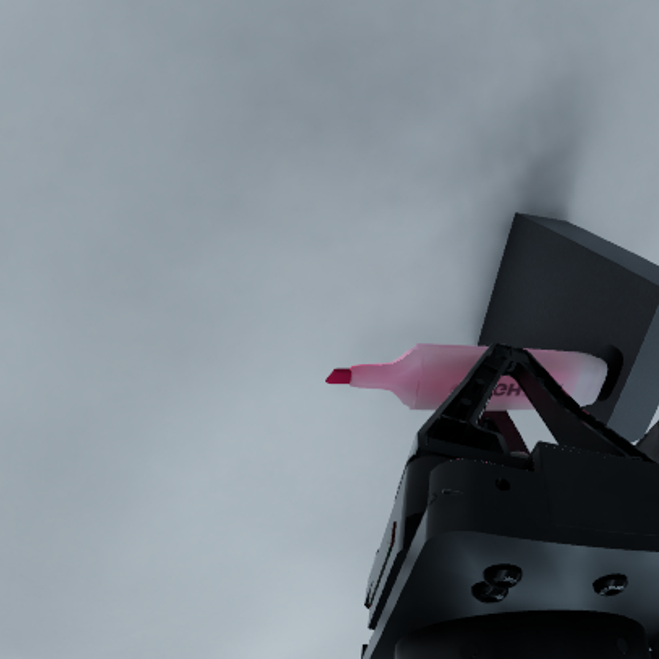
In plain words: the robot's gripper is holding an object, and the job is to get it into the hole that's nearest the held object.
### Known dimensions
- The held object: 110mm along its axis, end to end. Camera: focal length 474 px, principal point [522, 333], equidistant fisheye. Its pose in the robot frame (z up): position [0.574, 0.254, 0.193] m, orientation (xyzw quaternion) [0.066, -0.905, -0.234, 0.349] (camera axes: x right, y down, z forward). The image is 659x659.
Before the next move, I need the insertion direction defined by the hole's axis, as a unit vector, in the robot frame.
[-1.00, 0.00, 0.00]
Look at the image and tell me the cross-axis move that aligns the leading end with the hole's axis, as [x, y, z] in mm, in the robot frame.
[0.0, -1.0, -3.5]
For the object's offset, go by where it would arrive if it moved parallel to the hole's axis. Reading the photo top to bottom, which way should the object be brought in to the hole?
Toward the top
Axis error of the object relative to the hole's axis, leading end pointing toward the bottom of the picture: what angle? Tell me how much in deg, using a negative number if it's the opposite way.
7.9
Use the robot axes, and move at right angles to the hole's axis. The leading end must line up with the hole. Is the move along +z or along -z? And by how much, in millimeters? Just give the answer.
-z, 3.5 mm
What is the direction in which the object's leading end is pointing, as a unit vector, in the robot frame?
[-0.98, 0.02, 0.19]
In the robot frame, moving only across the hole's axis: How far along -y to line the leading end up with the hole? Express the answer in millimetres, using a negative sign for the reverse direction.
1.0
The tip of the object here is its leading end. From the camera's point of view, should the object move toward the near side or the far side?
Toward the far side.
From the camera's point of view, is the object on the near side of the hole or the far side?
The near side.
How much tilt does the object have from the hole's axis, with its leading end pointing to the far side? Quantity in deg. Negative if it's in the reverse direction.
-7.8
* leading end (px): [595, 381]
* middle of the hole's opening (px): [604, 372]
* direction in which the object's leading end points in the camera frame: [0.84, 0.07, 0.53]
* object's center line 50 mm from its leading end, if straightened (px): [504, 397]
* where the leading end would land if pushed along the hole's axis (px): [609, 378]
